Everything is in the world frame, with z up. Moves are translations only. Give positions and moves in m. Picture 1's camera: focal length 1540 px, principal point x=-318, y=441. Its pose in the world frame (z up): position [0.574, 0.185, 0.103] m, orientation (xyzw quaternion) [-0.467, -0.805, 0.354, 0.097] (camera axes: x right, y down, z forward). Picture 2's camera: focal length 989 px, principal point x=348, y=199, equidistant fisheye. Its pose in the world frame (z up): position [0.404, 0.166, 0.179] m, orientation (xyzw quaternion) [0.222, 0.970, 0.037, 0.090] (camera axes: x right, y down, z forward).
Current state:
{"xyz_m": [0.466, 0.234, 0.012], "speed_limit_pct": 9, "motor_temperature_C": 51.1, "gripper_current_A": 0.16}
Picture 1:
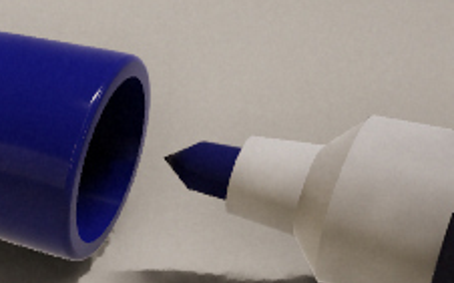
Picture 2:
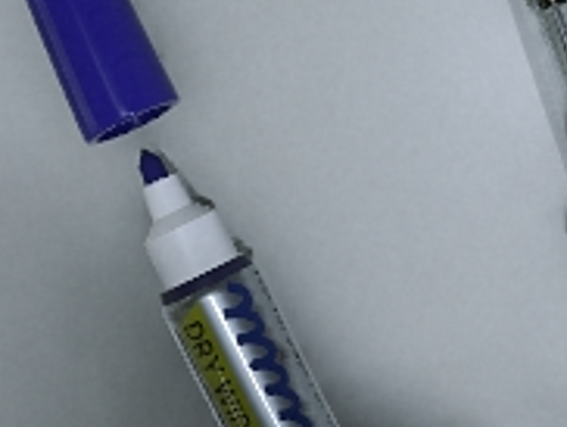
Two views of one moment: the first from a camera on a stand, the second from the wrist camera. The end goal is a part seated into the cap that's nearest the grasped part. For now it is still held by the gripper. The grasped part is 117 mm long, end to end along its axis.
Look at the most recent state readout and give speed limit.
9%
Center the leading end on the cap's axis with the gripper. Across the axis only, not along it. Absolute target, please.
[0.466, 0.234, 0.010]
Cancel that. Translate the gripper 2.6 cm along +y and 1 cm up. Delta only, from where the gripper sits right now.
[0.000, 0.026, 0.010]
